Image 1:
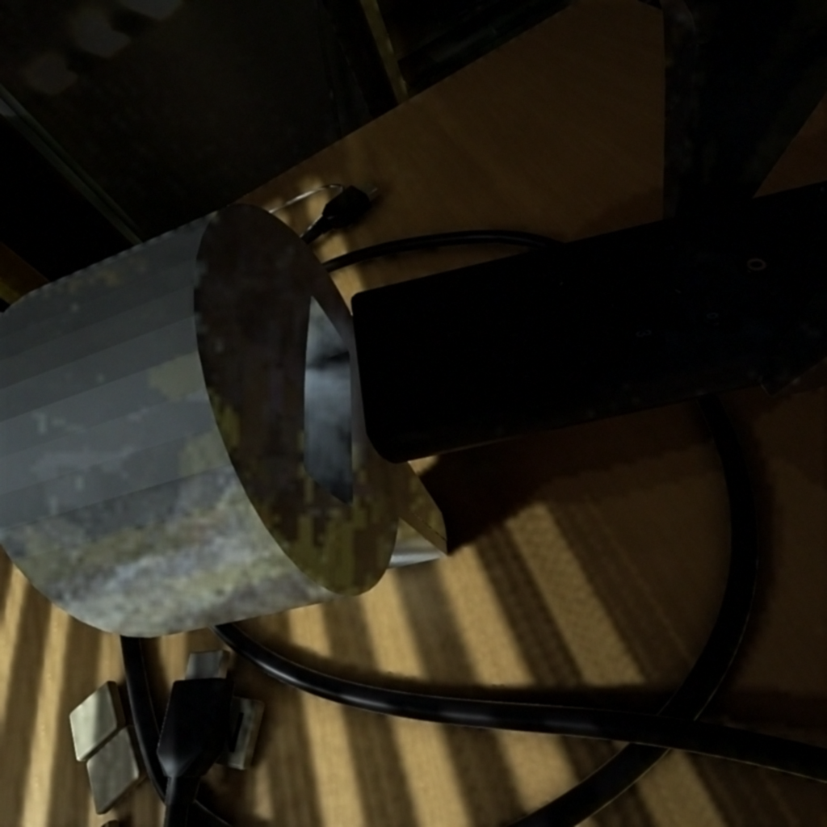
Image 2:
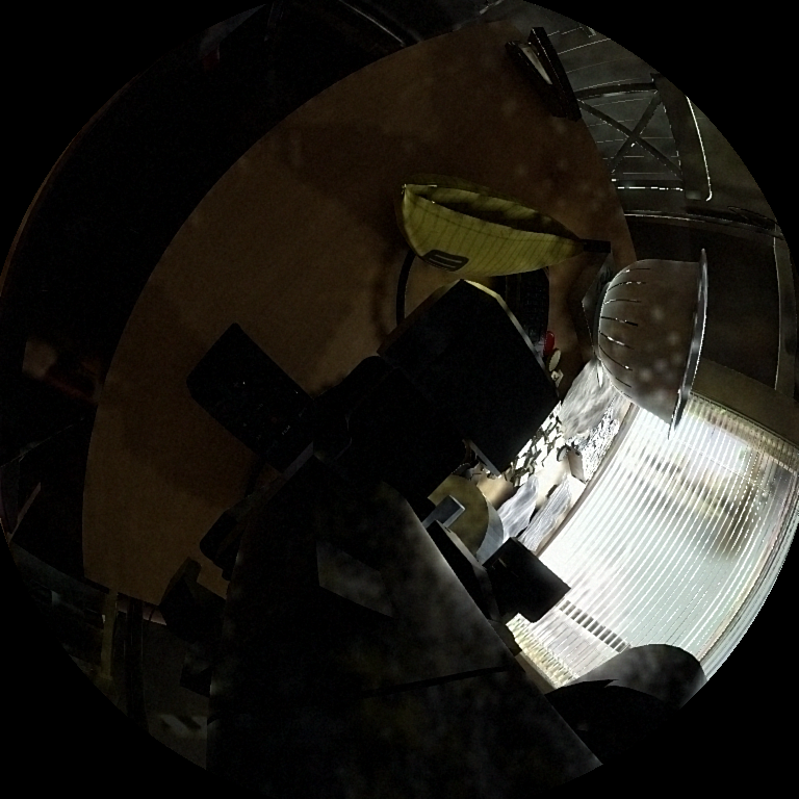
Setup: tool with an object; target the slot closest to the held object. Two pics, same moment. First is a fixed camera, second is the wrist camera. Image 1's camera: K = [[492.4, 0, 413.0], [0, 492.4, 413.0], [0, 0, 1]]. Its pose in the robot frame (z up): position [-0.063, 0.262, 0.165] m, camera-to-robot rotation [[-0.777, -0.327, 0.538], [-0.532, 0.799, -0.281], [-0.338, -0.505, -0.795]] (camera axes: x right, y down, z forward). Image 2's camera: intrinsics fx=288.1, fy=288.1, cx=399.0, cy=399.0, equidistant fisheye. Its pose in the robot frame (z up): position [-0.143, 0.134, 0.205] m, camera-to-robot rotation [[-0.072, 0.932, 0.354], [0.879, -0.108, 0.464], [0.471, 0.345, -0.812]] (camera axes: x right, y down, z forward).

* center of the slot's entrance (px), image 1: (330, 396)
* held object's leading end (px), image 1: (365, 378)
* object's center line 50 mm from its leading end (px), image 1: (564, 333)
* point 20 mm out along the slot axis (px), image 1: (416, 369)
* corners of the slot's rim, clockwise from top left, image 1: (309, 290), (349, 348), (353, 513), (300, 468)
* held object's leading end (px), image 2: (412, 522)
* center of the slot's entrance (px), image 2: (434, 522)
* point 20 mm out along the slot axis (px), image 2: (422, 513)
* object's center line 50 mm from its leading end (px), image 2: (367, 490)
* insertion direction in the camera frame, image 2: [0.52, 0.64, 0.57]
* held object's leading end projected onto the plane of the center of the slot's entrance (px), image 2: (414, 523)
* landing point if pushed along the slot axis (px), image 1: (352, 383)
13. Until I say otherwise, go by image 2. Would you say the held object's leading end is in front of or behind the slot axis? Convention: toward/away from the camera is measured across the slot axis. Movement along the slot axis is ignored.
behind
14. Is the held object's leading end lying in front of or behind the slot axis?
behind
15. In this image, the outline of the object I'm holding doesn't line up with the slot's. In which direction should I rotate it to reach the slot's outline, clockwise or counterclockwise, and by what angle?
Clockwise, 5°.
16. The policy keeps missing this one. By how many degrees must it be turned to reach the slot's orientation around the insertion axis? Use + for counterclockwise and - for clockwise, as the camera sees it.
-5°
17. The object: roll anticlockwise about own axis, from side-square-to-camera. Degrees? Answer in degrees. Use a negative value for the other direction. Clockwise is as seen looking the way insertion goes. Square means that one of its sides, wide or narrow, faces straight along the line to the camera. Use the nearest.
-11
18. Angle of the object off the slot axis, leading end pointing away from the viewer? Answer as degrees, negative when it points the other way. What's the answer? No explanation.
-10
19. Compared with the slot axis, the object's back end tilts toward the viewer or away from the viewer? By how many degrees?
away, 10°
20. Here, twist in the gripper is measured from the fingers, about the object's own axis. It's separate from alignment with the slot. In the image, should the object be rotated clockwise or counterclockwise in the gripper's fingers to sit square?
clockwise
